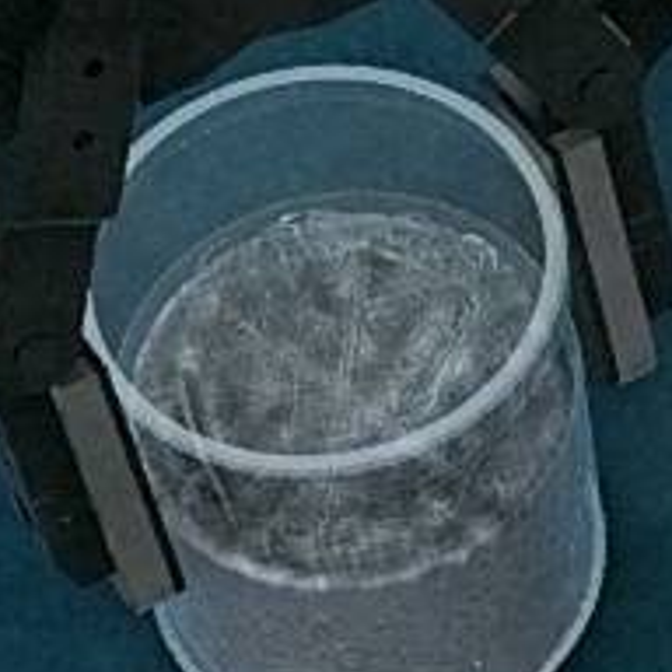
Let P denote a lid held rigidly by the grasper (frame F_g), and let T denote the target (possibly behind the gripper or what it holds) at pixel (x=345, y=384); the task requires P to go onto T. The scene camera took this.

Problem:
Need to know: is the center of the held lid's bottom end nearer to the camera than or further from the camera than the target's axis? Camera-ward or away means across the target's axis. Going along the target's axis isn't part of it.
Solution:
further
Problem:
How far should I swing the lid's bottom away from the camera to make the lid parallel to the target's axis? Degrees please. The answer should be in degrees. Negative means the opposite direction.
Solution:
+1
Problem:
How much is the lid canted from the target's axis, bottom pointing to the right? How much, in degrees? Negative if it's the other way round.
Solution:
0
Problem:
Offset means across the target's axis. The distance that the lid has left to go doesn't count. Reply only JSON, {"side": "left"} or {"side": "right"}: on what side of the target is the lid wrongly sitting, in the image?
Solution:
{"side": "left"}
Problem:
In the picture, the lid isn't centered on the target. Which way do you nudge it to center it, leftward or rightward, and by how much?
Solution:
Rightward, 0.7 mm
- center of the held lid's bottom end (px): (323, 298)
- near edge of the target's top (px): (382, 583)
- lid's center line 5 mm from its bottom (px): (319, 274)
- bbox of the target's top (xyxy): [109, 187, 582, 587]
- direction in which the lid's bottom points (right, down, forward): [0.09, 0.49, 0.87]
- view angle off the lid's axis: 35°
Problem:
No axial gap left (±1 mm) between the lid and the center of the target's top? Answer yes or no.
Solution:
no
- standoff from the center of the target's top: 15.3 mm
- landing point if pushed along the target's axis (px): (336, 368)
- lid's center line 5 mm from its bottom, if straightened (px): (318, 275)
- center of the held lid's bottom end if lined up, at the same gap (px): (332, 314)
